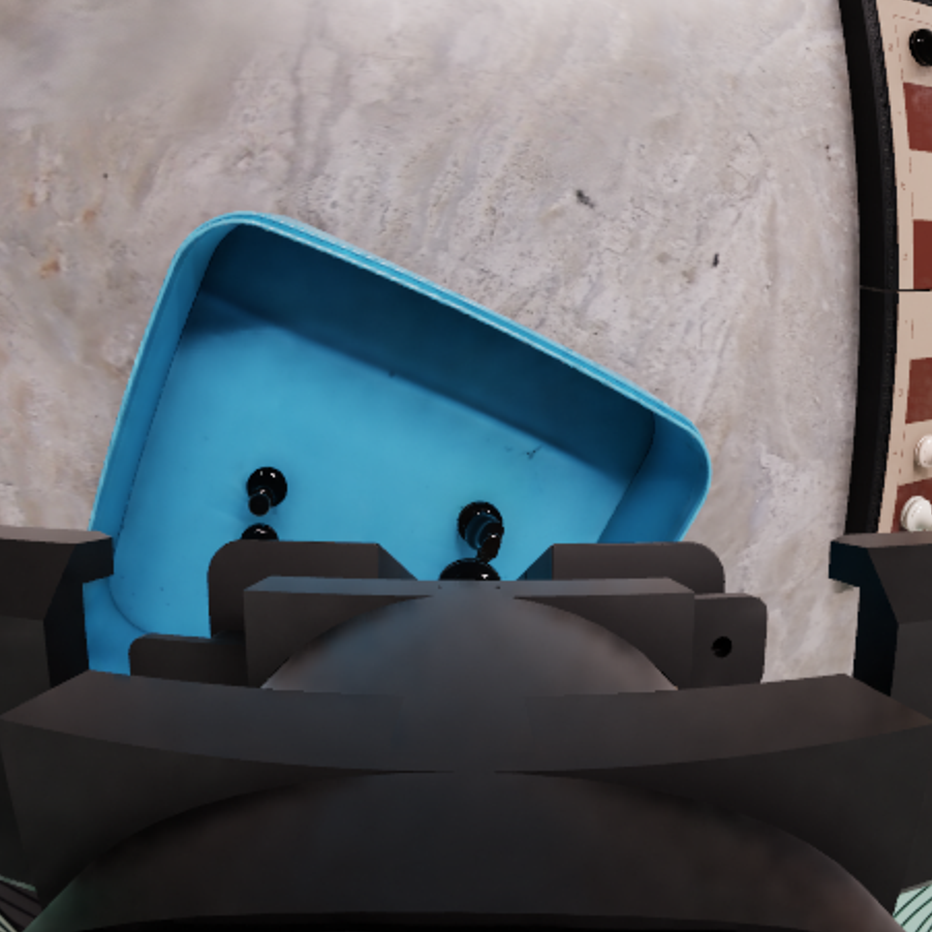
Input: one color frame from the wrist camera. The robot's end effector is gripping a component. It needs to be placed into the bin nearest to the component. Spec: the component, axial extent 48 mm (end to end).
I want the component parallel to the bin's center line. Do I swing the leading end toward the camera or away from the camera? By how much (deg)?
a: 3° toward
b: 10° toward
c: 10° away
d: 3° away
b
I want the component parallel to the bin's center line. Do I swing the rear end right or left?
right
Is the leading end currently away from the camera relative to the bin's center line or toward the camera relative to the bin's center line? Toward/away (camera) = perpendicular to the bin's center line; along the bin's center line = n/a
toward
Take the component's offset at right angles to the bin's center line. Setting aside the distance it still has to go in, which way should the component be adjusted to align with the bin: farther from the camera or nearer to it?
Farther
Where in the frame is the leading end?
(469, 588)
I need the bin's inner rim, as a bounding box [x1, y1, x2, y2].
[60, 196, 732, 828]
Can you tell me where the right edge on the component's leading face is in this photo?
(503, 586)
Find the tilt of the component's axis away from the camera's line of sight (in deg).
20°
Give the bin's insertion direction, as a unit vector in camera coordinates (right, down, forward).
[-0.16, -0.32, 0.93]
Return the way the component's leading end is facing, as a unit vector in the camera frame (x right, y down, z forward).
[-0.03, -0.16, 0.99]
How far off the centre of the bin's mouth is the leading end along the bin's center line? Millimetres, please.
11.3 mm
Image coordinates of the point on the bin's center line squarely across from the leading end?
(363, 610)
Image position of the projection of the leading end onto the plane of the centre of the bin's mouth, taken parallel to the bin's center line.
(465, 570)
